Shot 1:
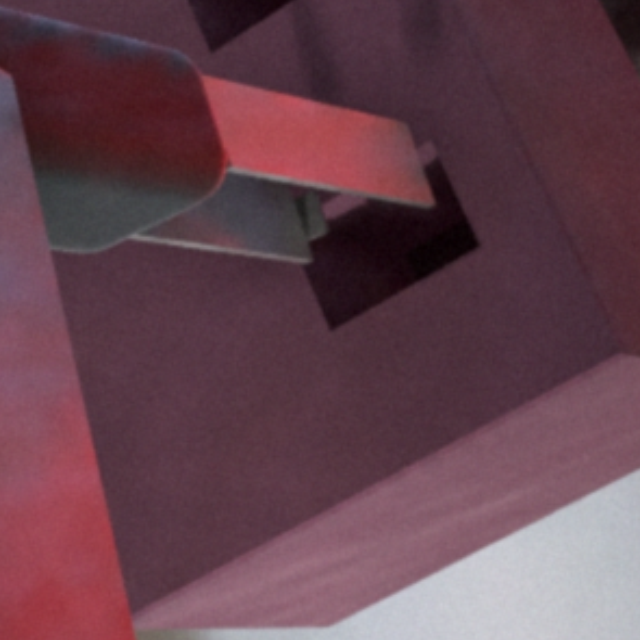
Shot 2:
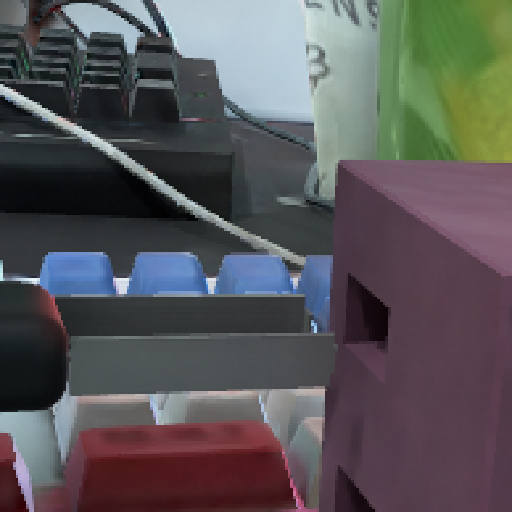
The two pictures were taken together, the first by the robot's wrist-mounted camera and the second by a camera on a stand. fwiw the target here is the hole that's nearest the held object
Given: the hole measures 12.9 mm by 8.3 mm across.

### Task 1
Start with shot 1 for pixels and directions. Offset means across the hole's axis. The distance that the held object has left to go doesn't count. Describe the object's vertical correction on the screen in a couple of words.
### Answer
Move it down
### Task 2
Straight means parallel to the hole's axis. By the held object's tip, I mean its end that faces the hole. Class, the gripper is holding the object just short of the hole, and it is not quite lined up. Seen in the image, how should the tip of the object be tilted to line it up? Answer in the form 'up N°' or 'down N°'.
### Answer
down 2°
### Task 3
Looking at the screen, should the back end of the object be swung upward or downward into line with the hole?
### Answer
upward
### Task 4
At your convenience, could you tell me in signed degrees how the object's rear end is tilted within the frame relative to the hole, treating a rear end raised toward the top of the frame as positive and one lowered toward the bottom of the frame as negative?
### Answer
-2°
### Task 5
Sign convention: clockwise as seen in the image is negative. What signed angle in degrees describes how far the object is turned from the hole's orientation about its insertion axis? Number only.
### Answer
-6
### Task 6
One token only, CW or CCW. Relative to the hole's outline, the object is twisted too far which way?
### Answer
CW
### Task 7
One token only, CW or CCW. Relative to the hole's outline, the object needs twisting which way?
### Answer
CCW
